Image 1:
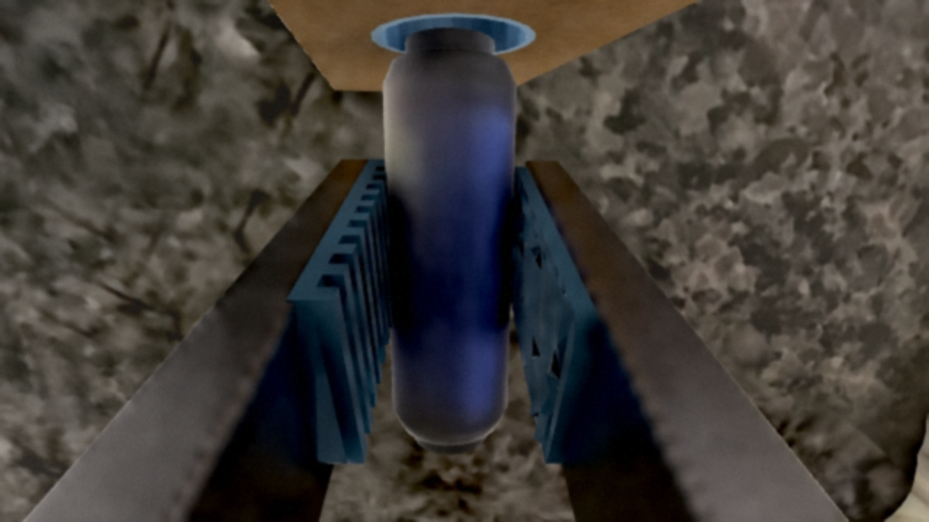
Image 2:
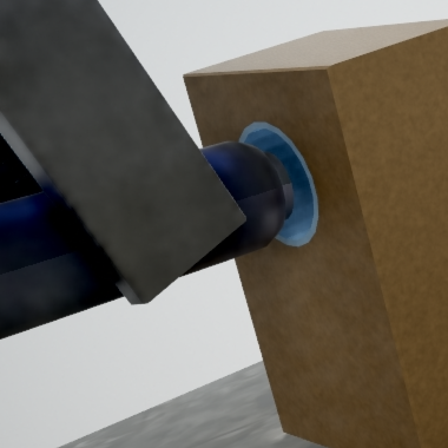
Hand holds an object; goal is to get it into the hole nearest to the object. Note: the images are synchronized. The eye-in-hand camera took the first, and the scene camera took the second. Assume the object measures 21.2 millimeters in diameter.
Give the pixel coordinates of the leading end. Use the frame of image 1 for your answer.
[450, 43]

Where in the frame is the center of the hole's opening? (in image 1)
[453, 39]

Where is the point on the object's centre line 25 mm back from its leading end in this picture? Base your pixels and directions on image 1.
[450, 203]

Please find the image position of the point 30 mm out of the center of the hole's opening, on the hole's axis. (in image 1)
[456, 228]

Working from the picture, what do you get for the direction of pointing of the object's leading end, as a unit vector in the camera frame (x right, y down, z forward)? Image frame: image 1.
[0.01, -0.98, -0.20]

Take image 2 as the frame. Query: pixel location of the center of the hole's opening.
[276, 184]

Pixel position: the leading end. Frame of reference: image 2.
[272, 186]

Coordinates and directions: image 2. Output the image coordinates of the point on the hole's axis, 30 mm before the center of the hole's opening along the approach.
[140, 239]

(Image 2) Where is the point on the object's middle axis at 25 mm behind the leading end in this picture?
[156, 222]

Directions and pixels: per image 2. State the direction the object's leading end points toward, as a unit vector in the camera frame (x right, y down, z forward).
[0.74, -0.27, 0.62]

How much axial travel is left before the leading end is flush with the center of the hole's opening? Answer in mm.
0.5 mm

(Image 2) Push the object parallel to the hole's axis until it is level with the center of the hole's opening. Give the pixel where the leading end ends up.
[275, 185]

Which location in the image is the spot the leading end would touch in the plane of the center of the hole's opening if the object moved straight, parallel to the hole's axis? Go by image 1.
[450, 40]

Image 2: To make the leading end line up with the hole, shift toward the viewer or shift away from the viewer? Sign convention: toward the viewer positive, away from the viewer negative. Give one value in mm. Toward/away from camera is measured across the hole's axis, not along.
+0.6

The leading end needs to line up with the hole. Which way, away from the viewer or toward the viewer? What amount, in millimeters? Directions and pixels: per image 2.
toward, 0.6 mm

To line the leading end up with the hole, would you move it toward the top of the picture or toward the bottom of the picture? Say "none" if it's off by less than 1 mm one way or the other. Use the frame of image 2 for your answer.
none

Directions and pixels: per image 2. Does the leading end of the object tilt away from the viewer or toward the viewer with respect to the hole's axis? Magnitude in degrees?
toward, 1°

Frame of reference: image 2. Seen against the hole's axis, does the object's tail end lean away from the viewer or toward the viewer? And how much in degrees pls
away, 1°
